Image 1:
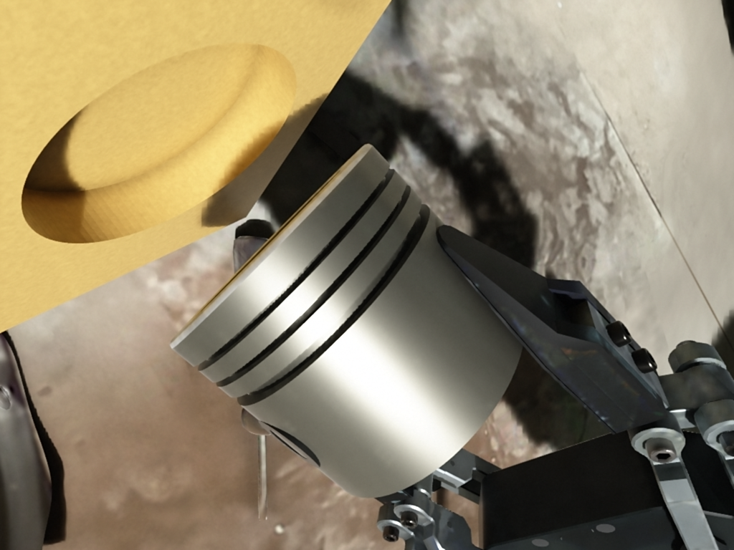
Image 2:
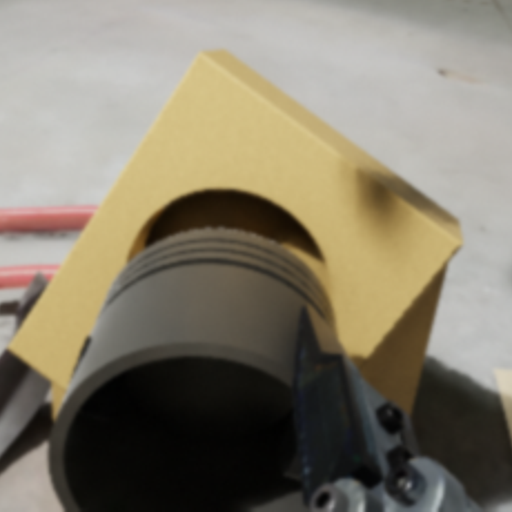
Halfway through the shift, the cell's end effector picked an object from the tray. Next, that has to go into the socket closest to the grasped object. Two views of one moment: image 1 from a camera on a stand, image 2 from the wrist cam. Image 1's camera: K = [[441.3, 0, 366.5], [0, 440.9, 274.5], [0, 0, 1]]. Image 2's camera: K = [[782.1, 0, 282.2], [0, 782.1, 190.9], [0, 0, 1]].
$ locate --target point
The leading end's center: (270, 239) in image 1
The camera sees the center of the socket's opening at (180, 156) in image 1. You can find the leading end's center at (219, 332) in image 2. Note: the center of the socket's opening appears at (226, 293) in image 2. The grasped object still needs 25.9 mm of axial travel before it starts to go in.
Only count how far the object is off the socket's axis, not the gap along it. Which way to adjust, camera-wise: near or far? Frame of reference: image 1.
Near.

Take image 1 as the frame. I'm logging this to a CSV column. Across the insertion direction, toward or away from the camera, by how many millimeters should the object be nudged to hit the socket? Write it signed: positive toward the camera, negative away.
1.6

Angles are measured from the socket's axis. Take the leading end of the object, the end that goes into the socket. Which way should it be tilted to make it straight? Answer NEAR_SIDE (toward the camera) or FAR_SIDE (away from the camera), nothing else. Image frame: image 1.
FAR_SIDE

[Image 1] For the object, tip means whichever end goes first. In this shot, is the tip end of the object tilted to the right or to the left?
It's tilted to the left.

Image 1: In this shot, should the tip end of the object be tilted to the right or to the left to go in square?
It should be tilted to the right.

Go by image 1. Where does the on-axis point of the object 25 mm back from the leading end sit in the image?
(348, 313)

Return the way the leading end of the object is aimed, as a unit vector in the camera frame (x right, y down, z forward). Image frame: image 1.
[-0.69, -0.69, -0.22]

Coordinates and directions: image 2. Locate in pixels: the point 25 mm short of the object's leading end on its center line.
(210, 392)

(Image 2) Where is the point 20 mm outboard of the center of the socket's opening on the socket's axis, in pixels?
(208, 317)

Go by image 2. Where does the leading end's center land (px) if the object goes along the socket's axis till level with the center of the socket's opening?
(241, 299)

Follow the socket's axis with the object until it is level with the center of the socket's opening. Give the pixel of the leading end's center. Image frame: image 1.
(200, 147)

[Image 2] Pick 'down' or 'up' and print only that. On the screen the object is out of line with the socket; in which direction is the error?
down

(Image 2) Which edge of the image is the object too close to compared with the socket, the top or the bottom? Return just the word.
bottom

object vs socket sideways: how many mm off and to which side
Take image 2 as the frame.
4.6 mm, right
